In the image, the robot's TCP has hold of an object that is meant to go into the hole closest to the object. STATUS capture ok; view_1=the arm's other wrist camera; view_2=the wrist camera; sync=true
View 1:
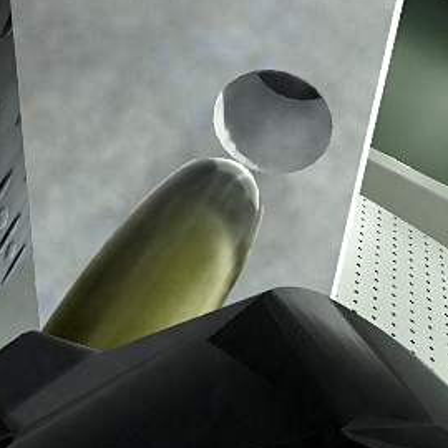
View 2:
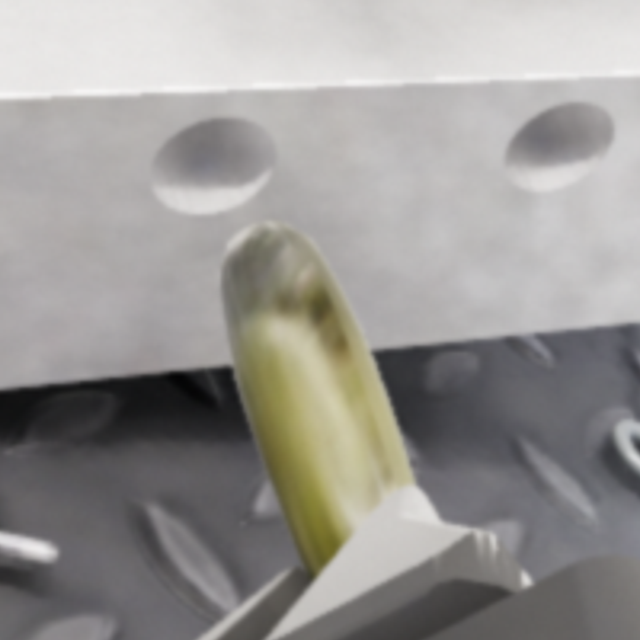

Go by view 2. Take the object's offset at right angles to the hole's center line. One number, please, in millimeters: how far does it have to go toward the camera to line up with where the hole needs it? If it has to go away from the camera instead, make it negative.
+5.1 mm
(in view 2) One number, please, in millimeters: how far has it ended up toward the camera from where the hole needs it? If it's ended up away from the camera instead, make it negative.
-5.1 mm
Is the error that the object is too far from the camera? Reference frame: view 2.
Yes
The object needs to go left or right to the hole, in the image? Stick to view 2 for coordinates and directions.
Left
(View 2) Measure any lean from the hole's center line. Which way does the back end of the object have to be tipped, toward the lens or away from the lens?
Toward the lens
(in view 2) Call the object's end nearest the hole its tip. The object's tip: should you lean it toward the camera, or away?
away
